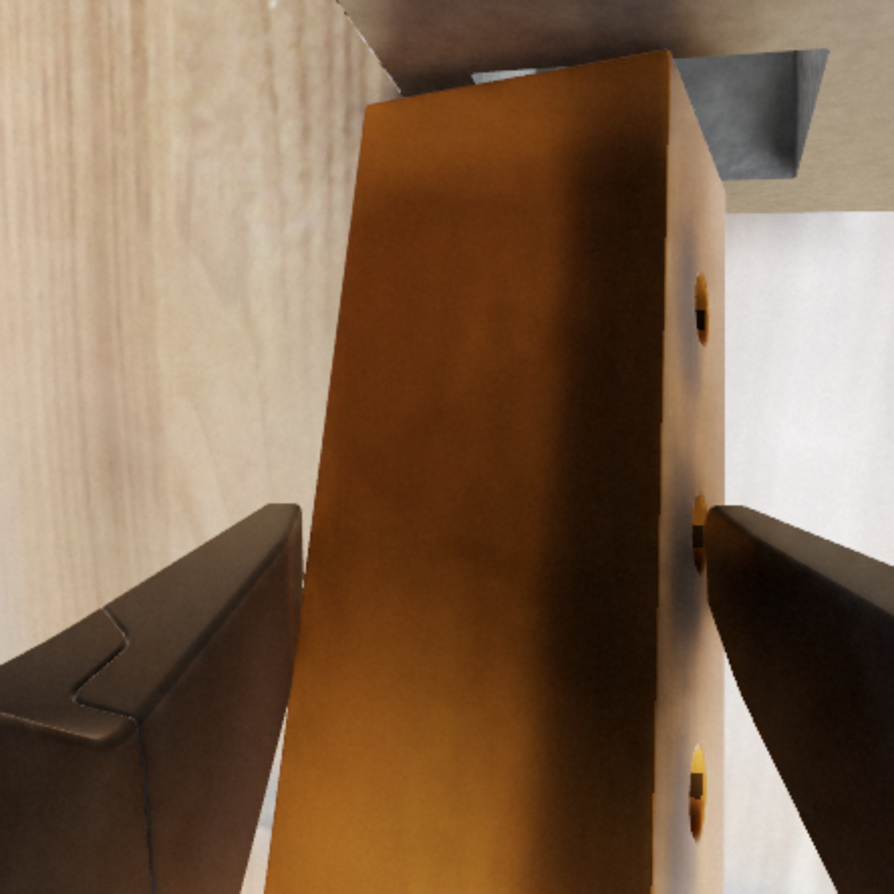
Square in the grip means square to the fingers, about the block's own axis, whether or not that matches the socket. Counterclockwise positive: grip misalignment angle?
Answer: +28°
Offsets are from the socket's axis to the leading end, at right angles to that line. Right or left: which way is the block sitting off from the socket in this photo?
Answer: left
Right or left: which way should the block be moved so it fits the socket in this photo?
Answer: right
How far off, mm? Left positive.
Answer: 12.8 mm
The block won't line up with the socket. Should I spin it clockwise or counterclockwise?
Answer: Spin it 10° clockwise.
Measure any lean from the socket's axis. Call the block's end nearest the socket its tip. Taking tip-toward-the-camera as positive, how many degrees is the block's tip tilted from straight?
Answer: -5 degrees
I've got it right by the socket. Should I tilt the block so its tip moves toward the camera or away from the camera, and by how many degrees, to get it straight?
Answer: Tip toward the camera, 5°
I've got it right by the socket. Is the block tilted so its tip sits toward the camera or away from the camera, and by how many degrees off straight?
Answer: Tip away from the camera, 5°
